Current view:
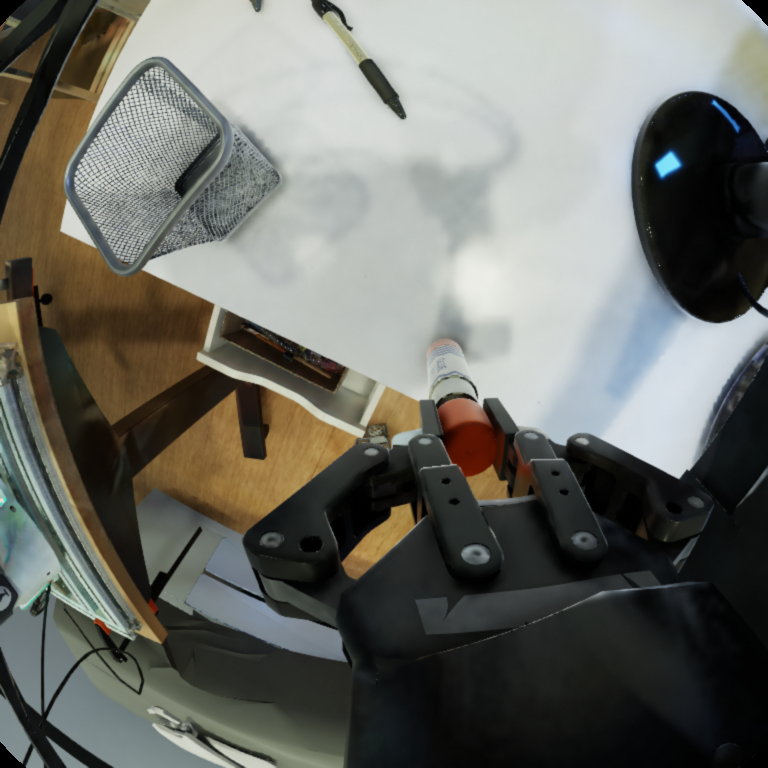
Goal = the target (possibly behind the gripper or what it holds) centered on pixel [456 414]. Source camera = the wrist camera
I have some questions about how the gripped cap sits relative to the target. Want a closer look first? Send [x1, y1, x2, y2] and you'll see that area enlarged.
[420, 390, 520, 490]
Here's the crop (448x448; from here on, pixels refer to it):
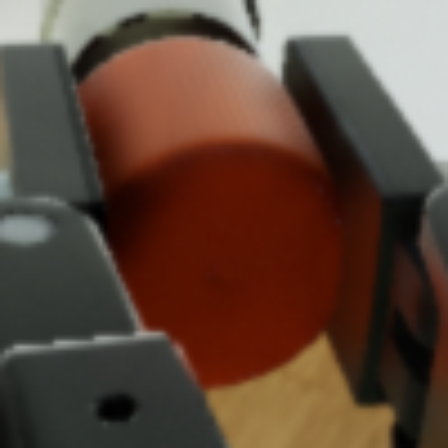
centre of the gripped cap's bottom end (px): [175, 156]
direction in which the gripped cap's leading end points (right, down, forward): [0.02, -0.34, 0.94]
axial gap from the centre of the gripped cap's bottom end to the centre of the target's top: 8.2 mm
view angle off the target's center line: 27 degrees
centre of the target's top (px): [165, 109]
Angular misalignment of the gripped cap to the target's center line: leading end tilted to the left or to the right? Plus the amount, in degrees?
4 degrees left
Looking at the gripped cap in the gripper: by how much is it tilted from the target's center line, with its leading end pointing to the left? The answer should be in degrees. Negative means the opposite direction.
4
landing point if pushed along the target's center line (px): [168, 121]
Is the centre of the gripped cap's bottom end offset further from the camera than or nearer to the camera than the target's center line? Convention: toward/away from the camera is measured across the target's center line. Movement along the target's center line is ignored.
further
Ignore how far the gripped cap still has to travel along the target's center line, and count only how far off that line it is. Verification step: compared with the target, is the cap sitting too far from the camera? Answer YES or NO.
YES
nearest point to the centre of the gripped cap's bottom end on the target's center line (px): [172, 143]
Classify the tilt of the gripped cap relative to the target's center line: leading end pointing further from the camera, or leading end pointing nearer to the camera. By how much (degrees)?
0 degrees
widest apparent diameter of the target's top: 216 px
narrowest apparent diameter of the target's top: 192 px
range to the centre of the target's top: 17.7 cm
